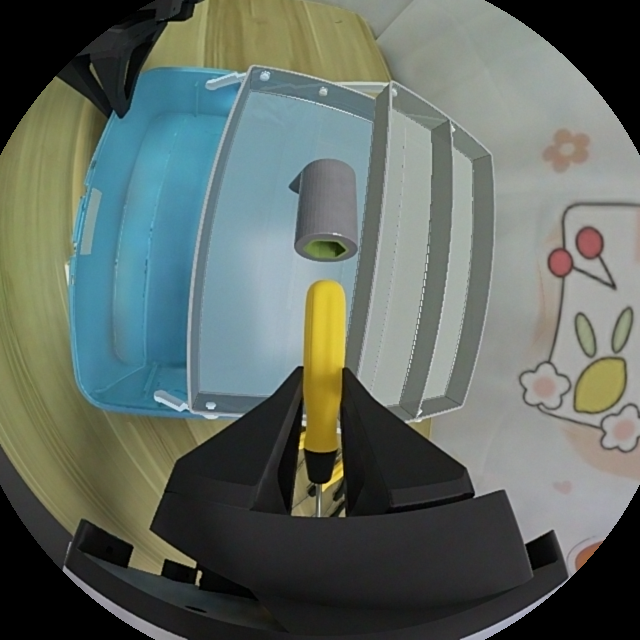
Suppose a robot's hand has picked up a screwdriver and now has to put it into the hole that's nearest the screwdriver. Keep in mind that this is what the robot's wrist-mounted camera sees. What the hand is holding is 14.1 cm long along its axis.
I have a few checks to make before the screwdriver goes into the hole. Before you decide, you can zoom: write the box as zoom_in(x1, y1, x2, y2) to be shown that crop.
zoom_in(200, 170, 460, 430)
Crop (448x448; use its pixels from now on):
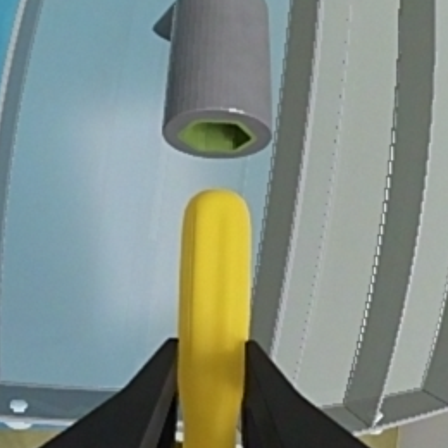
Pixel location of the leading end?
(217, 192)
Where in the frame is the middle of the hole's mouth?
(217, 137)
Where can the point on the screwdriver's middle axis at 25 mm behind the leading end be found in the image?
(214, 284)
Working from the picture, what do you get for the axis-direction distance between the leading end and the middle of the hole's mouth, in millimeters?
18
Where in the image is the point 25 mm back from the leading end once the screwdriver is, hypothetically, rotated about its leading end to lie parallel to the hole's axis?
(213, 283)
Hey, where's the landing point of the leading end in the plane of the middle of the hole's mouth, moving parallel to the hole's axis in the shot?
(218, 134)
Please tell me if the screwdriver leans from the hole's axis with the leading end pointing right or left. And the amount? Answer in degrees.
0°
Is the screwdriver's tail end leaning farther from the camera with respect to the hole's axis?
Yes
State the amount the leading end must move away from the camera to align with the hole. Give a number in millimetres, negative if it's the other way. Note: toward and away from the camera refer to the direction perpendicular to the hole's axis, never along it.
2
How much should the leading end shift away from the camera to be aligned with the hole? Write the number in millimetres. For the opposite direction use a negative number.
2
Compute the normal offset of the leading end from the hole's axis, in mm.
2
